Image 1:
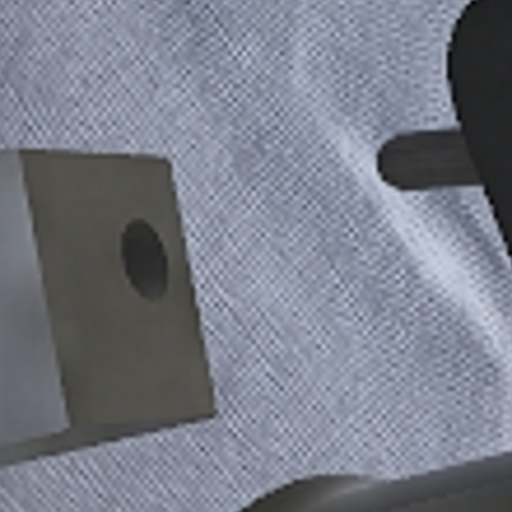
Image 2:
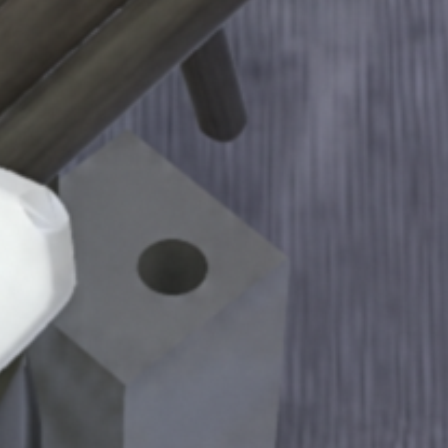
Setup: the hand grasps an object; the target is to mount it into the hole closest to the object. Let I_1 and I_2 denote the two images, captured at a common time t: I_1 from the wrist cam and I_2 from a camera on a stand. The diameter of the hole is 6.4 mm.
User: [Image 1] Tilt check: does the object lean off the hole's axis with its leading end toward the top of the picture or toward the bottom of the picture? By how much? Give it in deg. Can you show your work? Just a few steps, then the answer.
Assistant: Leading end at (387, 163)
10 mm back along its center line: (499, 153)
If it were straight, that would be at (505, 132)
The difference has a component of 18.4 px toward the bottom of the picture
At about 13.67 px/mm, that's 18.4 / 13.67 = 1.3 mm
Its tail end leans asin(1.3 / 10) = 7° that way, so its leading end points toward the top of the picture
Answer: 7 deg up
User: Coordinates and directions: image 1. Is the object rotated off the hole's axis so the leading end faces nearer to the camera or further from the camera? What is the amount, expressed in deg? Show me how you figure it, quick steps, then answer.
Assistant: If it were straight, the object would be seen about 63° from end-on
It's seen about 55° from end-on
Its tail end leans 63 - 55 = 8° nearer to the camera, so its leading end points further from the camera
Answer: 8 deg further
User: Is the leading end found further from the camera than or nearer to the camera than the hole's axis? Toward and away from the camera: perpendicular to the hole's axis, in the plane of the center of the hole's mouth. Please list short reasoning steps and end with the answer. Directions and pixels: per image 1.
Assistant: Image 1: leading end at (387, 163), hole at (145, 260)
Image 2: leading end at (225, 128), hole at (172, 267)
Let g be the gap along the axis, d the offset away from image 1's camera, and s the offset downward in image 1
s ≈ -2.4 mm
In image 1 it looks 19.3 mm out along the axis: 0.86 g + 0.52 d = 19.3
In image 2 it looks 12.2 mm out along the axis: 0.6 g - 0.47 d - 0.65 s = 12.2
Solving: g = 20.4 mm, d = 3.4 mm
Answer: Further
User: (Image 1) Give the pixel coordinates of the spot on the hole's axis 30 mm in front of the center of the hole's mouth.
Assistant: (489, 170)
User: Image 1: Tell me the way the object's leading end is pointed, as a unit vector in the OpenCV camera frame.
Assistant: [-0.82, 0.07, 0.57]
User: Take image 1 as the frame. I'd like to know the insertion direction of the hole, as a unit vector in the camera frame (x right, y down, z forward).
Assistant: [-0.87, 0.23, 0.44]
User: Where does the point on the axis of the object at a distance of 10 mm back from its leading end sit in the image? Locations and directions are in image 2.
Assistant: (205, 56)
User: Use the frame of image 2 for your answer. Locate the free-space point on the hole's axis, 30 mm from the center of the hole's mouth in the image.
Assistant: (179, 55)
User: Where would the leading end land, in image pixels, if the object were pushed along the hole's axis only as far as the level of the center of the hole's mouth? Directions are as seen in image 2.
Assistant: (218, 269)
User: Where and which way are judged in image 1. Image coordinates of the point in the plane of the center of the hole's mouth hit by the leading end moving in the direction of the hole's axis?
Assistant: (159, 224)
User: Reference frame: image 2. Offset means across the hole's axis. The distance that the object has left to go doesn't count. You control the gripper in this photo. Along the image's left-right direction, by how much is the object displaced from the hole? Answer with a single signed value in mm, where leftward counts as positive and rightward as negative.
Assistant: -4.2 mm
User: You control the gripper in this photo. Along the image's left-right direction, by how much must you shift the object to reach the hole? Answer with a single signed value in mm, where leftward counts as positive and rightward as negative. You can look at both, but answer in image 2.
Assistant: +4.2 mm
